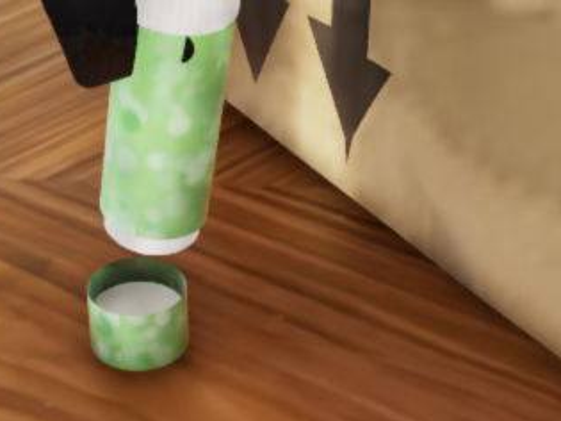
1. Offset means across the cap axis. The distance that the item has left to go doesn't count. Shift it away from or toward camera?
Away
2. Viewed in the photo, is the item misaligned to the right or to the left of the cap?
Right
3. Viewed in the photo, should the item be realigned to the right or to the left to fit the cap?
Left
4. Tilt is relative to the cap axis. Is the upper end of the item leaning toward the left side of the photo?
No
